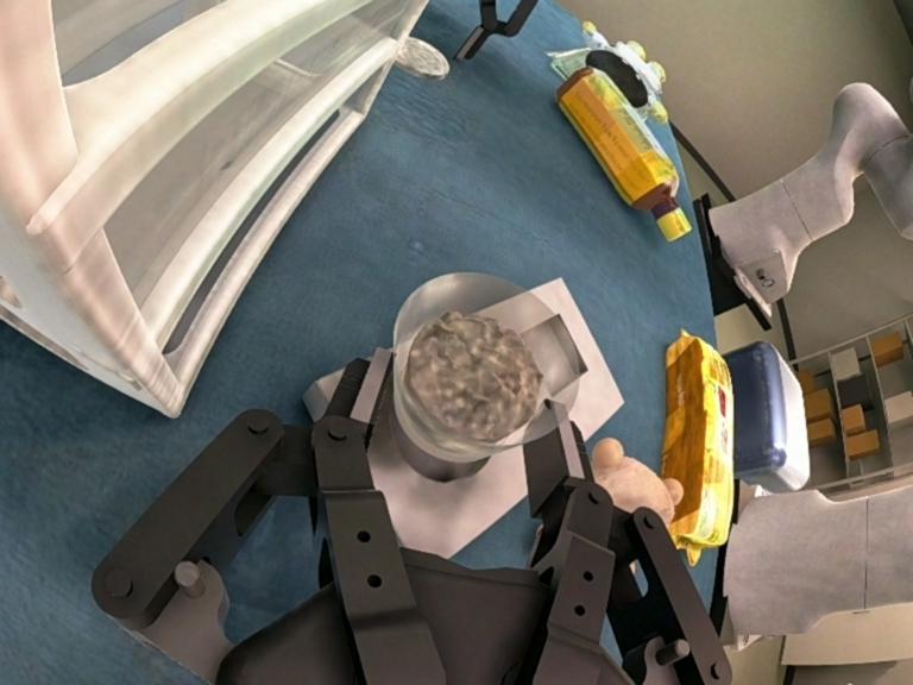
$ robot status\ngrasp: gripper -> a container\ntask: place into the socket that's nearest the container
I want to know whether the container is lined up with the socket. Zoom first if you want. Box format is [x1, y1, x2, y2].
[280, 300, 540, 560]
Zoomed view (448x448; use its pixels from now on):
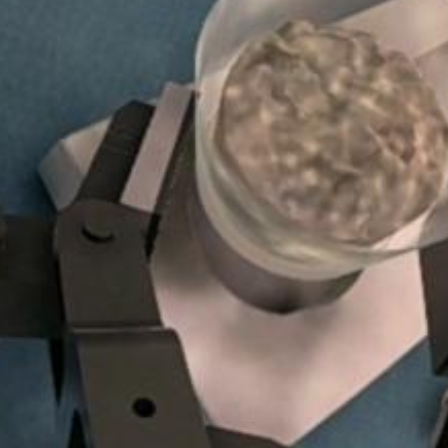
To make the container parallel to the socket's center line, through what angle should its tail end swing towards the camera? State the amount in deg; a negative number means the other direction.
-8.4
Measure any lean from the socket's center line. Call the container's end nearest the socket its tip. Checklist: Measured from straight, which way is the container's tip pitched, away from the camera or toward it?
The tip is pitched 8.4° away from the camera.
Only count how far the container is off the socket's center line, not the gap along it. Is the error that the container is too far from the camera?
No
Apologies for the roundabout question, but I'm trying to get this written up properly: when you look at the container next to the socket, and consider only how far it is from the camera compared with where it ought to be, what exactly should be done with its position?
Move it farther from the camera
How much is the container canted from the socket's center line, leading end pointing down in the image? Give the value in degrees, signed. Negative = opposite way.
+15.4
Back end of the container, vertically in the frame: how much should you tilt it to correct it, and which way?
15.4°, down
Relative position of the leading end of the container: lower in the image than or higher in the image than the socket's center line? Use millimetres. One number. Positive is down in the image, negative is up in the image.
-5
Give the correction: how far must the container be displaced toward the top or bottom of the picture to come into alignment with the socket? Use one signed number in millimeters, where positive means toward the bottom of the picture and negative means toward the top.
+5 mm
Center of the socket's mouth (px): x=288, y=207
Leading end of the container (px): x=302, y=177
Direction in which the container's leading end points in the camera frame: [-0.28, 0.52, 0.80]
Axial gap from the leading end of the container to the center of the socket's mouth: 13 mm
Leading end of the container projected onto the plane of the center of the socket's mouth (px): x=274, y=188
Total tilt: 17.5°
